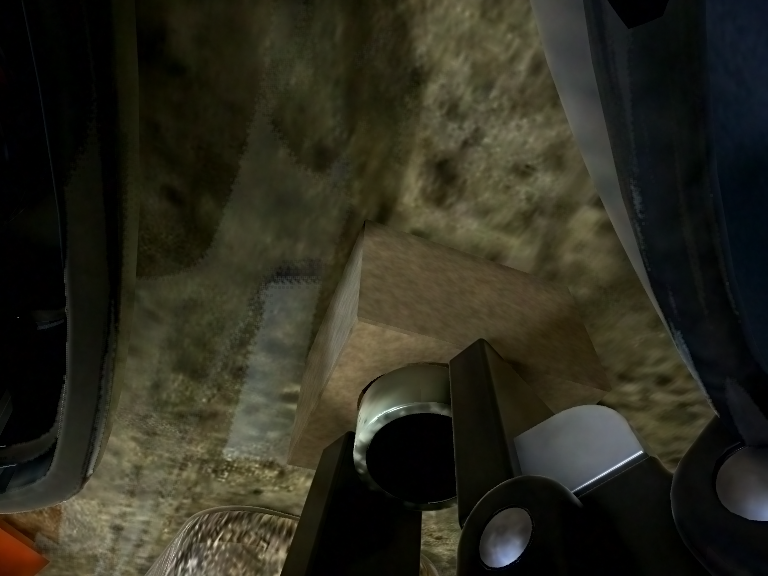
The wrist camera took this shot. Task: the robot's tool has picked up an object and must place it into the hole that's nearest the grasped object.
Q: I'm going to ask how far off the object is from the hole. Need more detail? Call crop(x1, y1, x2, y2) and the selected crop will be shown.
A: crop(290, 260, 500, 470)
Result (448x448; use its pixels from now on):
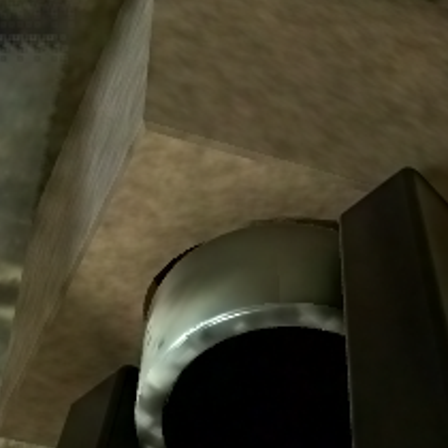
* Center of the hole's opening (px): [276, 315]
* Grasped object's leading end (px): [282, 336]
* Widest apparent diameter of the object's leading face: 275 px
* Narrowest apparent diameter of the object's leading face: 218 px
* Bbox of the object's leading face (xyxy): [146, 220, 420, 439]
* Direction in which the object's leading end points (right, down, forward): [0.03, -0.41, 0.91]
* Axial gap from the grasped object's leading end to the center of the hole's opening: 5 mm
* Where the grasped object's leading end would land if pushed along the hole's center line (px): [280, 293]
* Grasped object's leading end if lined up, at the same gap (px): [278, 358]
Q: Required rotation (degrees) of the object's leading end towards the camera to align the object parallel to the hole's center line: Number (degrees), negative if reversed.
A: +15.8
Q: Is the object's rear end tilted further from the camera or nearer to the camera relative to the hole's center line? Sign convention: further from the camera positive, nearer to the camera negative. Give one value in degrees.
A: -15.8
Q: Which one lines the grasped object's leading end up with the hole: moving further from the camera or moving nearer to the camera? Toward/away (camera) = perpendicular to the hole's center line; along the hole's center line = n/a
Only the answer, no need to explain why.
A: Further
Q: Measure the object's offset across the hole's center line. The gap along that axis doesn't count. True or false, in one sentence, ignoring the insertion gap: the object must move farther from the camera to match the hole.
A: True, it must move farther from the camera.
